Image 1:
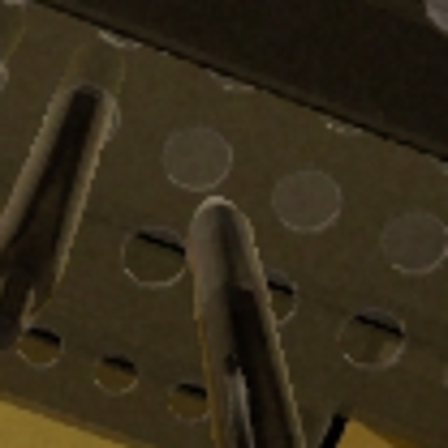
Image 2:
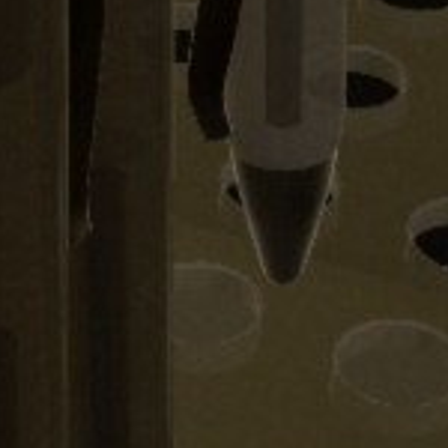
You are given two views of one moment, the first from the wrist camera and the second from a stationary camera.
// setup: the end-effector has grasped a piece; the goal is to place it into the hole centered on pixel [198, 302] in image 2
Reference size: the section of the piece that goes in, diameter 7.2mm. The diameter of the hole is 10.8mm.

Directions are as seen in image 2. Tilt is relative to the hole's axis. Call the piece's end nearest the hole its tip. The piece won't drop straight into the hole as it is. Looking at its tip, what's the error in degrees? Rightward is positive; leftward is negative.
+3°
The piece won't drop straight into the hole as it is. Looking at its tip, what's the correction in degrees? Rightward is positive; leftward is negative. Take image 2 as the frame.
-3°
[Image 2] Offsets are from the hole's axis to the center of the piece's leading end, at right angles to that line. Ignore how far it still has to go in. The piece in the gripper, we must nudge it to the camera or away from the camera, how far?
To the camera, 3.2 mm.
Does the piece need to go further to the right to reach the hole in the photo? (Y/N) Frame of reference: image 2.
N
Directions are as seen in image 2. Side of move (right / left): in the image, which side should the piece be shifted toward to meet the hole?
Left
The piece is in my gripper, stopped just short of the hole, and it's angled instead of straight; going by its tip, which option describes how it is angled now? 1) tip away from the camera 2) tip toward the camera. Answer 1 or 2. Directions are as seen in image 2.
2
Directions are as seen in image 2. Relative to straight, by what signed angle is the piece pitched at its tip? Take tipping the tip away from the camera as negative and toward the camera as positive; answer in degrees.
+2°
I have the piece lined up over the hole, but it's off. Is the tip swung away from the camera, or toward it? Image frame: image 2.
Toward the camera.
